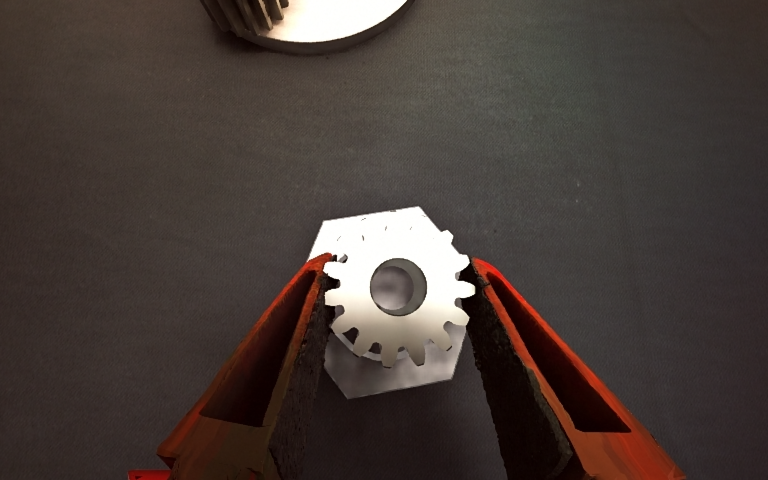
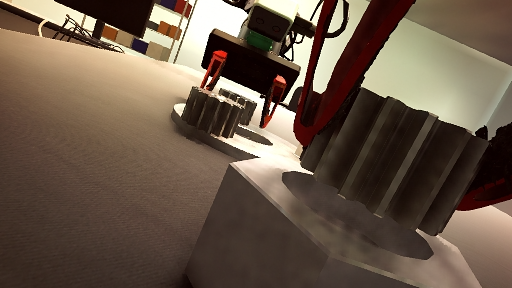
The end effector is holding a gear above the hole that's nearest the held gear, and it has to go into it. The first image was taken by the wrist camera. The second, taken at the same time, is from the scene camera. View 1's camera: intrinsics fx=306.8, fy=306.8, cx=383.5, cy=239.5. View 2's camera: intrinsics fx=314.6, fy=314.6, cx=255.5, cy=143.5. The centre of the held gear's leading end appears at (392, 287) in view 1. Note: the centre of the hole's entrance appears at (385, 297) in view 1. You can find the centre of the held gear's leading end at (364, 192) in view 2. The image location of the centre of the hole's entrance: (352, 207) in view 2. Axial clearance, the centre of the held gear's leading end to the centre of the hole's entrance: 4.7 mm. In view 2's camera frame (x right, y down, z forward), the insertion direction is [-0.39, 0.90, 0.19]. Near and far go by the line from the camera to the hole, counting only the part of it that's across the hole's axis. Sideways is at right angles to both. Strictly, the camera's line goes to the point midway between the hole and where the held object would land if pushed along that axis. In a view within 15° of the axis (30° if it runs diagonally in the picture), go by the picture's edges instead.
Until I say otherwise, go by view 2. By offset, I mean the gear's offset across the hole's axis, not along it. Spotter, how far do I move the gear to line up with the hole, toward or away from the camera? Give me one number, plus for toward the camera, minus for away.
+4 mm

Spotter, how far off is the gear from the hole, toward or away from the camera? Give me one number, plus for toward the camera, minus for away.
-4 mm

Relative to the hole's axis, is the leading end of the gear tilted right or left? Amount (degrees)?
left, 1 degree

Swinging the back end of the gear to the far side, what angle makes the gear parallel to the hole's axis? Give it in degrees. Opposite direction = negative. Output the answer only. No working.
-1

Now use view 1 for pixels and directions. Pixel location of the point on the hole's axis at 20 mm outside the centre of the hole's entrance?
(387, 299)

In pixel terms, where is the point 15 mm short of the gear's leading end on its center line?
(395, 287)

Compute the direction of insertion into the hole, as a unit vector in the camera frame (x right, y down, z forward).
[-0.03, 0.16, 0.99]

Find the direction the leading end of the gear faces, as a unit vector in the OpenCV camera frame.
[-0.04, 0.17, 0.99]

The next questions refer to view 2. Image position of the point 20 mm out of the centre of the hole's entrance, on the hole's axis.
(385, 144)

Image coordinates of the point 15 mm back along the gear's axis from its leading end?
(389, 146)

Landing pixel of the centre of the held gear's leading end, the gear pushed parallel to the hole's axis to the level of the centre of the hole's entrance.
(357, 206)

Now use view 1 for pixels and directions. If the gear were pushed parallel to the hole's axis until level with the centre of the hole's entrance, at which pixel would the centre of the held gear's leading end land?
(391, 287)

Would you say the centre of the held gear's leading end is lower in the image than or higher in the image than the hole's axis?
higher

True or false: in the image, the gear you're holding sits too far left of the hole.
False

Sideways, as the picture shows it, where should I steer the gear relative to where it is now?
Further left
